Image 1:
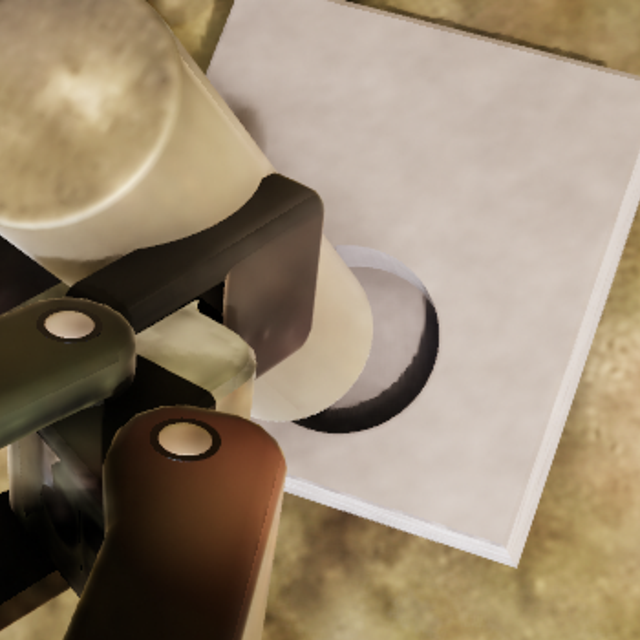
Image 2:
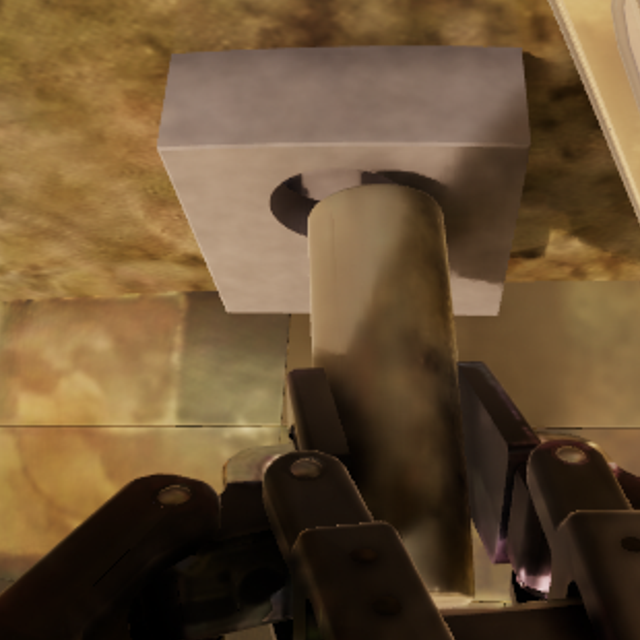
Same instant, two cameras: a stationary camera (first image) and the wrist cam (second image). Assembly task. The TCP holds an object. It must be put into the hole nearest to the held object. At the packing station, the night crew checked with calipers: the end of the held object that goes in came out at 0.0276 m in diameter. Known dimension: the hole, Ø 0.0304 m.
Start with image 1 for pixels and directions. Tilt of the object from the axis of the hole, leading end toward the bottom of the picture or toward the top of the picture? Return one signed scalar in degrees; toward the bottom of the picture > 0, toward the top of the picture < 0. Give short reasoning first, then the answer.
Leading end at [286, 335]
50 mm back along its center line: [157, 207]
If it were straight, that would be at [188, 216]
The difference has a component of 10.6 px toward the top of the picture
At about 8.06 px/mm, that's 10.6 / 8.06 = 1.3 mm
Its back end leans asin(1.3 / 50) = 1° that way, so its leading end points toward the bottom of the picture
Answer: 1
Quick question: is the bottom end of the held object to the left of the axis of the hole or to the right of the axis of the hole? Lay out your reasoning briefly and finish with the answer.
Leading end at [286, 335], hole at [341, 338]
Gap along the axis ≈ 4.3 mm
Pushed straight in, it lands at [292, 343]
Its miss has a component of 49.2 px to the left
Scale that way ≈ 6.35 px/mm
Offset = 49.2 / 6.35 = 7.7 mm
Answer: left
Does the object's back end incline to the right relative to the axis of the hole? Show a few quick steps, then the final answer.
Leading end at [286, 335]
50 mm back along its center line: [157, 207]
If it were straight, that would be at [188, 216]
The difference has a component of 32.6 px to the left
At about 8.27 px/mm, that's 32.6 / 8.27 = 3.9 mm
Its back end leans asin(3.9 / 50) = 4° that way, so its leading end points to the right
Answer: no
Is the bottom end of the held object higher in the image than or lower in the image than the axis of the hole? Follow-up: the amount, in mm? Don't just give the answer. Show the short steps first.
Leading end at [286, 335], hole at [341, 338]
Gap along the axis ≈ 4.3 mm
Pushed straight in, it lands at [292, 343]
Its miss has a component of 3.2 px toward the bottom of the picture
Scale that way ≈ 6.23 px/mm
Offset = 3.2 / 6.23 = 0.5 mm
Answer: 0.5 mm lower
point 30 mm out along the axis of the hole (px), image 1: [299, 275]
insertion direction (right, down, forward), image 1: [0.13, 0.21, 0.97]
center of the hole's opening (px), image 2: [341, 207]
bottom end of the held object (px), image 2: [375, 218]
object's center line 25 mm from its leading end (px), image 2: [383, 329]
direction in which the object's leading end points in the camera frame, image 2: [-0.01, -0.94, 0.34]
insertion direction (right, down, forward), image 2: [0.08, -0.94, 0.33]
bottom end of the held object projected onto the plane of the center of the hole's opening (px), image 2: [375, 200]
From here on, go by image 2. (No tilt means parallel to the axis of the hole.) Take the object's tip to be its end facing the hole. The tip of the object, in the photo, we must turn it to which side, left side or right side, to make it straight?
right
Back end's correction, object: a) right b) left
b
